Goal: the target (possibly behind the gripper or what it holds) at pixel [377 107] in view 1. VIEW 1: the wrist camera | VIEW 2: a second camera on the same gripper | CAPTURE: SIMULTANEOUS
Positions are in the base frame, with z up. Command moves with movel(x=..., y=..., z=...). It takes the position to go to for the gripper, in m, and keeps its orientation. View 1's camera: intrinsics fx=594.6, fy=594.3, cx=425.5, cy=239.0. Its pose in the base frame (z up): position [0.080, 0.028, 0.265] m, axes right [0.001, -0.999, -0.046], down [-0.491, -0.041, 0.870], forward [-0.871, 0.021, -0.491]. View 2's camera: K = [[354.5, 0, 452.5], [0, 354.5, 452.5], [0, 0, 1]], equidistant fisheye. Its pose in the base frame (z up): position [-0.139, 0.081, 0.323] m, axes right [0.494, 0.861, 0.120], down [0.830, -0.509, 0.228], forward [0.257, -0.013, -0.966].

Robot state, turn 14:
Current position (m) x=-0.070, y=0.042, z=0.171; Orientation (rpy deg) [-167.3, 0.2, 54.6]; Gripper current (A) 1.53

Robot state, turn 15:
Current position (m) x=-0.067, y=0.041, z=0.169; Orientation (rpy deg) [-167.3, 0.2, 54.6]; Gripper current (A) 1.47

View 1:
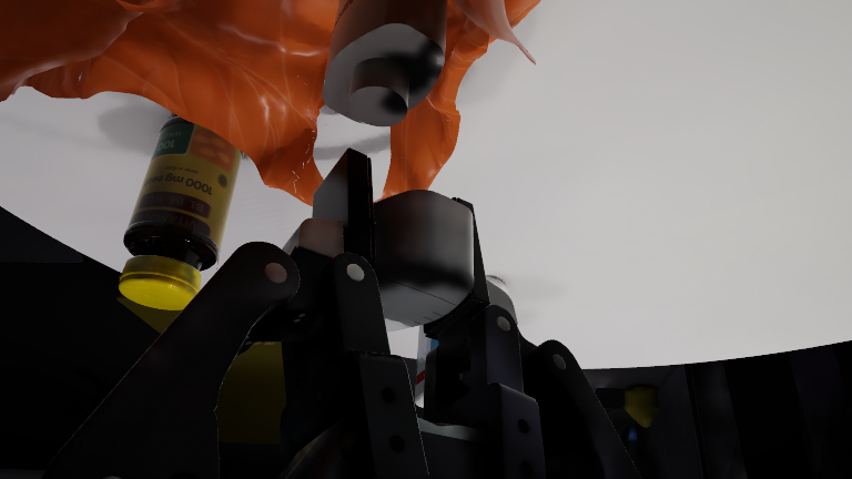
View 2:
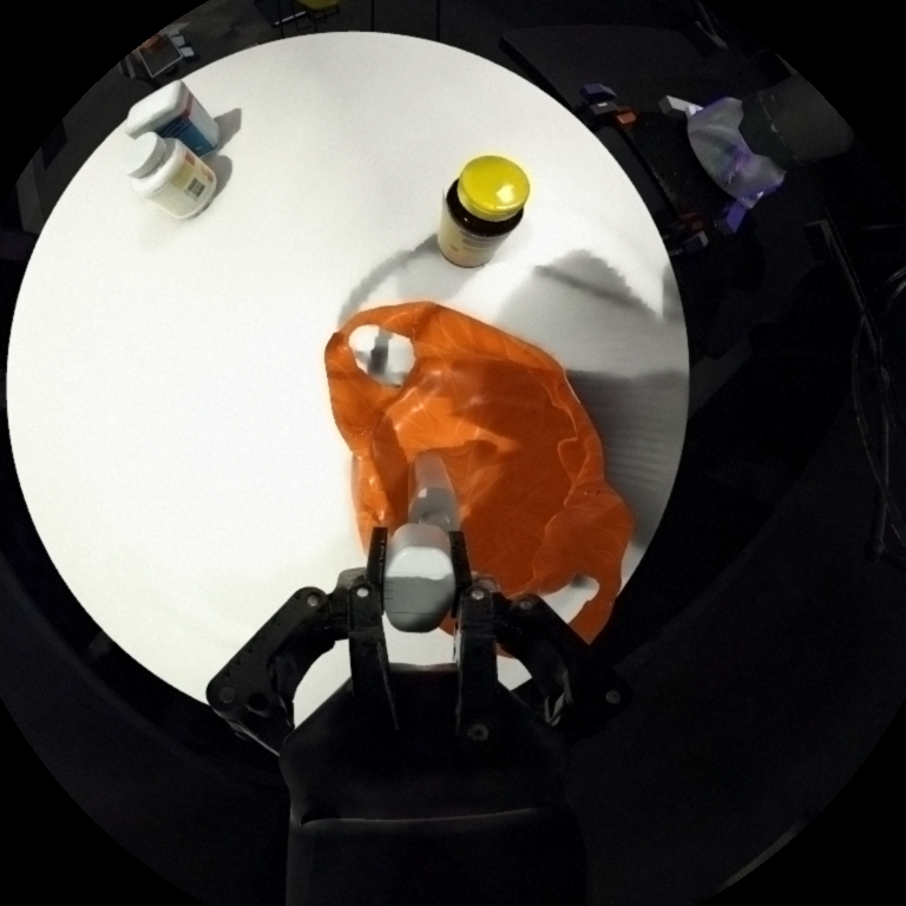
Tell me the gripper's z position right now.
0.169
